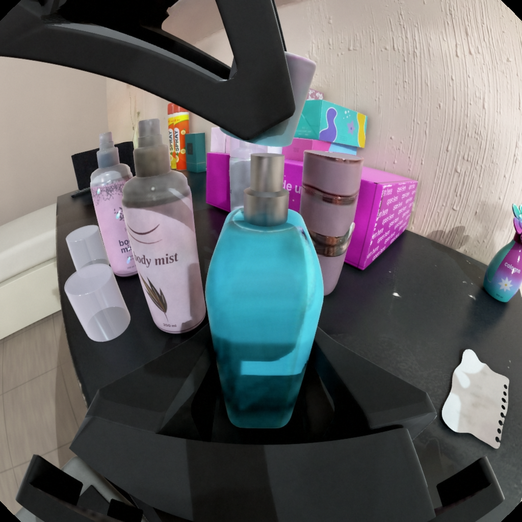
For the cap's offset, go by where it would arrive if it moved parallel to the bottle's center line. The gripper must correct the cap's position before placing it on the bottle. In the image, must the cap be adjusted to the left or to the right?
To the right

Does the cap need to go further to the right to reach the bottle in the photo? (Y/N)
Y

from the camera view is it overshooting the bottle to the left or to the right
to the left

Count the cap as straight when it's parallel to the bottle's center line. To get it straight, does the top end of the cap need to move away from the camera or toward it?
Away

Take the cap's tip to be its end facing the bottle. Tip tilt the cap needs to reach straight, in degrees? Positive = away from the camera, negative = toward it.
-14°

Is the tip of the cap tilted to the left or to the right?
The tip is tilted to the left.

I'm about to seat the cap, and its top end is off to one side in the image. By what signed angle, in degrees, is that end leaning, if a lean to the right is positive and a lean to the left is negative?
12°

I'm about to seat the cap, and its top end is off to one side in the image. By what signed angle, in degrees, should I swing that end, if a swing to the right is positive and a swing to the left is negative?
-12°
